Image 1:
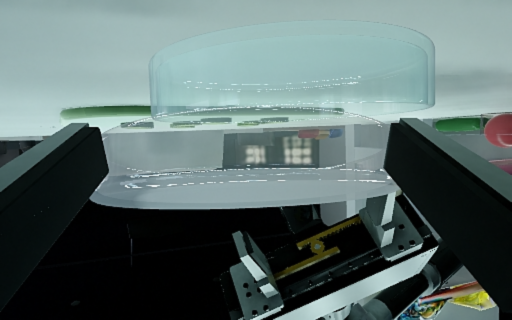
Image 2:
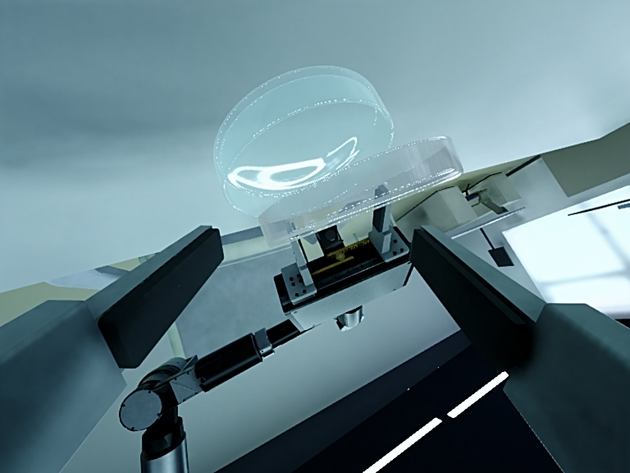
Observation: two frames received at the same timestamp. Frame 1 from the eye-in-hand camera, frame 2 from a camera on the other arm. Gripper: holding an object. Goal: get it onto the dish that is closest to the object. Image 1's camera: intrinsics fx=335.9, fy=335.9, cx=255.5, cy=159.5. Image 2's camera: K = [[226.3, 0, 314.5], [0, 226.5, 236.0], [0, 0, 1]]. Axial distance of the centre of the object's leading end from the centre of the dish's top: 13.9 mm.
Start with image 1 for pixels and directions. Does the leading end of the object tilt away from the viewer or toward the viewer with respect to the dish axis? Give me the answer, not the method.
away
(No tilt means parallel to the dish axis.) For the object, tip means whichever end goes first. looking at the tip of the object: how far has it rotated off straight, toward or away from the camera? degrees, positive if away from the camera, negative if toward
+15°
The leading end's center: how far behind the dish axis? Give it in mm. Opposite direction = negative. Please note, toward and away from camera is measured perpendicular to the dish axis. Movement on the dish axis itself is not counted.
-1.5
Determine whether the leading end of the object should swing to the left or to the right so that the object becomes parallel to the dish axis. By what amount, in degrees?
right, 1°
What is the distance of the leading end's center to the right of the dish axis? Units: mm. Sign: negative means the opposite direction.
-16.0
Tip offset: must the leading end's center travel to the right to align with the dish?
yes
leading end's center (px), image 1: (246, 155)
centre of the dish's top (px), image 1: (287, 116)
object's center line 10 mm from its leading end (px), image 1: (247, 181)
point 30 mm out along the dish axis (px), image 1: (290, 195)
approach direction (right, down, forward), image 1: [-0.04, -1.00, -0.07]
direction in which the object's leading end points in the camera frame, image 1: [-0.04, -0.98, 0.19]
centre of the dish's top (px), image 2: (312, 176)
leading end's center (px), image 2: (347, 187)
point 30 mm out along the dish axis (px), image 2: (332, 222)
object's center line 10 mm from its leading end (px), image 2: (353, 204)
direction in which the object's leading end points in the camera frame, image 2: [-0.36, -0.93, -0.01]
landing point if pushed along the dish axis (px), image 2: (338, 167)
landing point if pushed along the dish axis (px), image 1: (244, 117)
